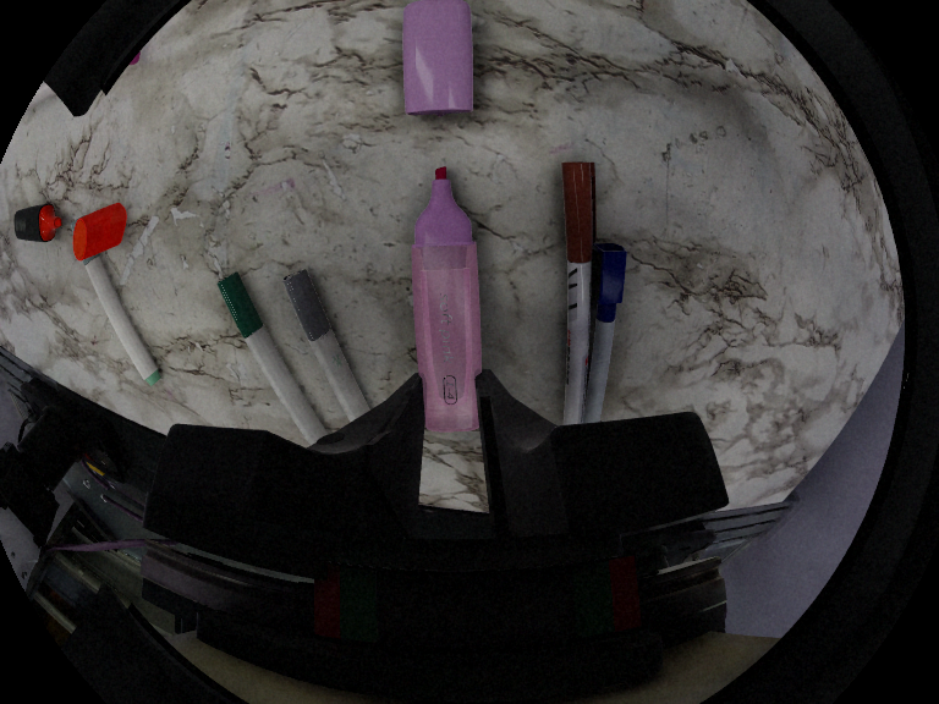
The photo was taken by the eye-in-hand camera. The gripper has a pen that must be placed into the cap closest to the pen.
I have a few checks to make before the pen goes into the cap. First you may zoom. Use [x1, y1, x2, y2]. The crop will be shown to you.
[360, 90, 530, 260]
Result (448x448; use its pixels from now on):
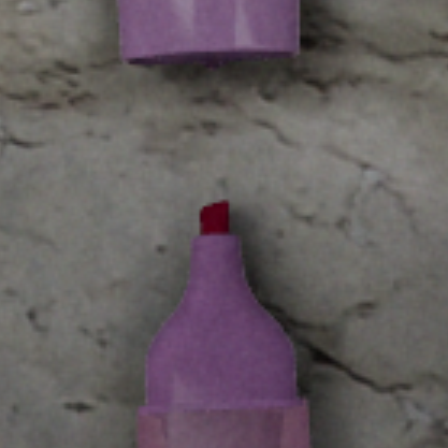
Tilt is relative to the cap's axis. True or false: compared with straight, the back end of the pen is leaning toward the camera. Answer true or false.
true
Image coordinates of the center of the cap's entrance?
[210, 57]
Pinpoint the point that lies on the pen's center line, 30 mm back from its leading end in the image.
[222, 400]
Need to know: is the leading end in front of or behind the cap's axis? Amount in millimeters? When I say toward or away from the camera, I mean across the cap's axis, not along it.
Hard to tell from this view: probably between 2.0 mm in front and 17.0 mm behind. A closer look or another angle would help.
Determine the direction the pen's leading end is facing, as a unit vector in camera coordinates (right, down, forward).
[-0.04, -0.95, -0.30]
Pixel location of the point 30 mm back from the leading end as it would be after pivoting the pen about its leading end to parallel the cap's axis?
[222, 393]
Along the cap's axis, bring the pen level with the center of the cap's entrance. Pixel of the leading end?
[209, 61]
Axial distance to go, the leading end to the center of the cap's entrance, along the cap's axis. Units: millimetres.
21.1 mm
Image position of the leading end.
[214, 200]
